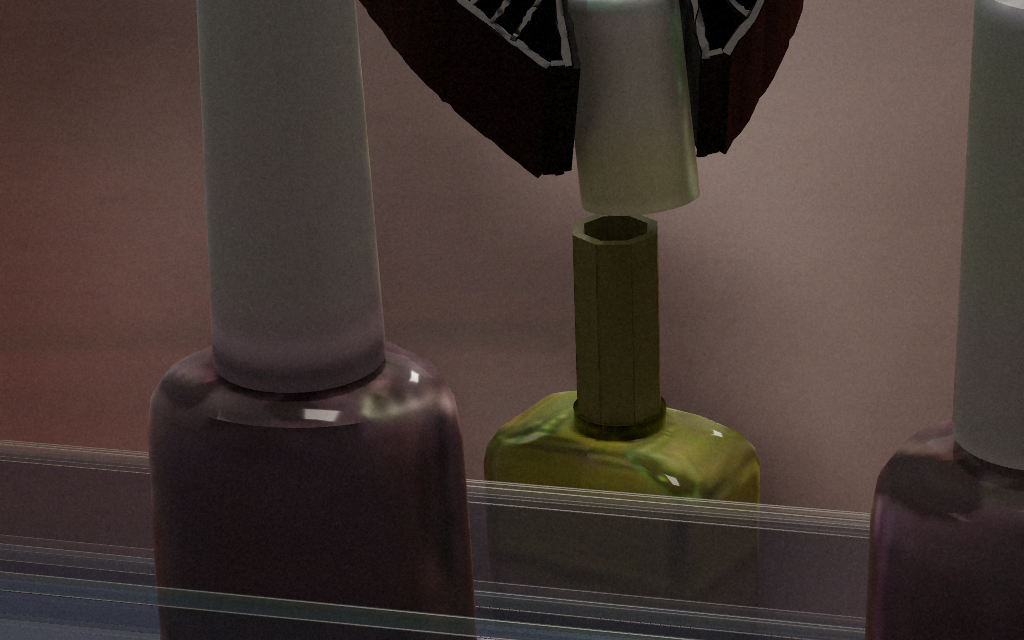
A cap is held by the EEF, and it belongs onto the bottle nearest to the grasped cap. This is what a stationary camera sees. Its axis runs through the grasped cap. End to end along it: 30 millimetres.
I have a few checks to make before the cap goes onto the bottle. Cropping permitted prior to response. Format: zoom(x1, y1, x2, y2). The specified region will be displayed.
zoom(480, 0, 920, 440)
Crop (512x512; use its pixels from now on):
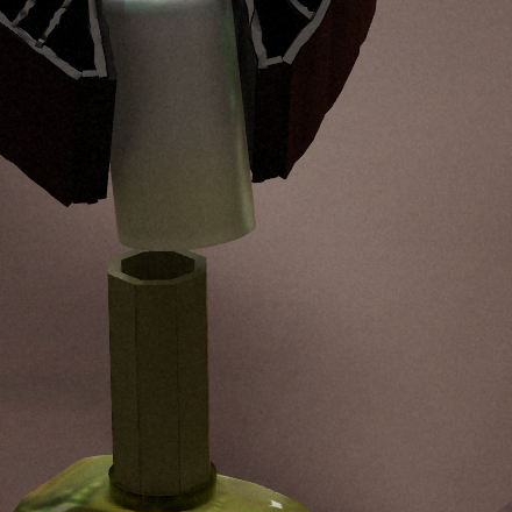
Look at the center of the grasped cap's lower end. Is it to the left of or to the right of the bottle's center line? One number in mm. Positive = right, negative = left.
3.5
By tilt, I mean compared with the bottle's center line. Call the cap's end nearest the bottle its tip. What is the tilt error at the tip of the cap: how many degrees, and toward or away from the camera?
6.4° toward the camera
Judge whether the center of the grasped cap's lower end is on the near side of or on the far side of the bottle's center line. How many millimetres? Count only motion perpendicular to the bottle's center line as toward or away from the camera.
far side, 0.3 mm
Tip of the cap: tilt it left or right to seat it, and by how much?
Left by 4.9°
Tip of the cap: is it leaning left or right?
Right.
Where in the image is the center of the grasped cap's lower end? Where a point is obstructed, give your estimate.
(186, 231)
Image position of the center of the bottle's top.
(157, 265)
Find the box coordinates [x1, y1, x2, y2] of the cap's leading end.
[118, 211, 255, 251]
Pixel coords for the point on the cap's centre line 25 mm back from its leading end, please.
(164, 22)
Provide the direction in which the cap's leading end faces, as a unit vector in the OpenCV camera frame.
[0.12, 0.95, 0.30]
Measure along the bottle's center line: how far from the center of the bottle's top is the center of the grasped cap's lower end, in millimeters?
4.2 mm
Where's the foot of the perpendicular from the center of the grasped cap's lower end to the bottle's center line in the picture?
(157, 232)
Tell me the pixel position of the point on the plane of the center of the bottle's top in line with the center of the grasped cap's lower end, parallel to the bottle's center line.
(187, 264)
